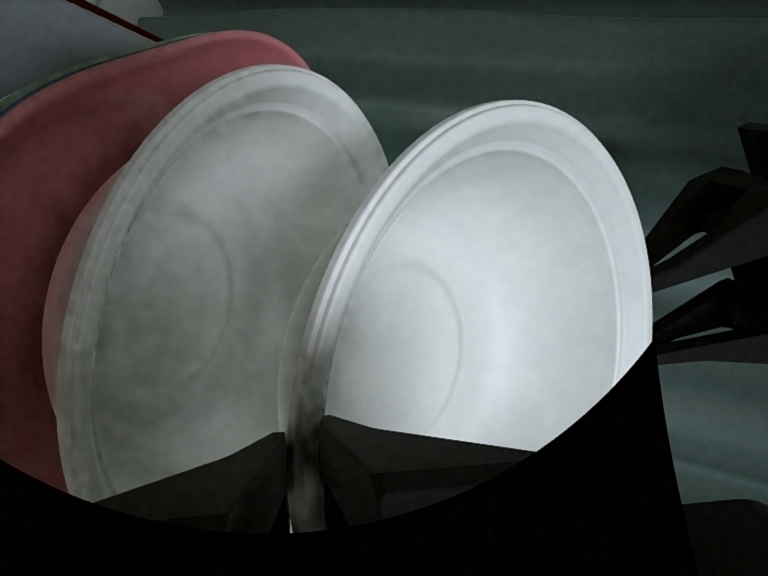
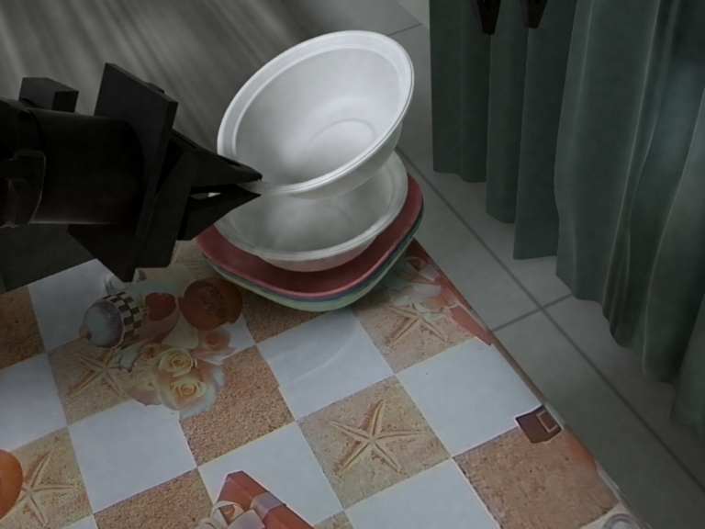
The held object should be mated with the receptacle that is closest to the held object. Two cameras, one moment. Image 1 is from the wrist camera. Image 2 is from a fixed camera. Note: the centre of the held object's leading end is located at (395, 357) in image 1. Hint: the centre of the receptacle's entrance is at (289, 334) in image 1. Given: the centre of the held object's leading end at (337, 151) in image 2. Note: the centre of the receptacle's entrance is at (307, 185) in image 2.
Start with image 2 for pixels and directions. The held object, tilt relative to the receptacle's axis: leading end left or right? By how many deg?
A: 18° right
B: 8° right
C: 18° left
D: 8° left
A

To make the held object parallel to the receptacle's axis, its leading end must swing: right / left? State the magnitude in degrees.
Left, 18°

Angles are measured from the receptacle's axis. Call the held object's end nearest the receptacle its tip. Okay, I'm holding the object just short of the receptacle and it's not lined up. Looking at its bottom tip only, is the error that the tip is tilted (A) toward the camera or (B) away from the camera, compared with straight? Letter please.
B

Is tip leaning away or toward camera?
away

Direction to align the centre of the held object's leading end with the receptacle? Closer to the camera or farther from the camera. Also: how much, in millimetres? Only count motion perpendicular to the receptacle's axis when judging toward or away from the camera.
Closer, 5.2 mm

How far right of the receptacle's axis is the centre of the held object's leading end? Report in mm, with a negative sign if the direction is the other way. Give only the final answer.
23.5

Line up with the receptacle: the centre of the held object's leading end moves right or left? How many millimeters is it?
Left, 23.5 mm
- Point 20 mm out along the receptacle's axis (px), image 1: (354, 350)
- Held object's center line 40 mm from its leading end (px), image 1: (512, 388)
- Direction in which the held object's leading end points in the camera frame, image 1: [-0.70, -0.12, 0.70]
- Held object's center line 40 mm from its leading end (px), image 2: (312, 110)
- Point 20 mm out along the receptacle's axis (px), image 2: (303, 162)
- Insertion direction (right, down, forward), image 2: [0.09, 0.69, 0.72]
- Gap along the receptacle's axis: 21.1 mm
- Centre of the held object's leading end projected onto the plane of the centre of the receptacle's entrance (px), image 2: (340, 175)
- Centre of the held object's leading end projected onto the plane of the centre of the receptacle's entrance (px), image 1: (332, 342)
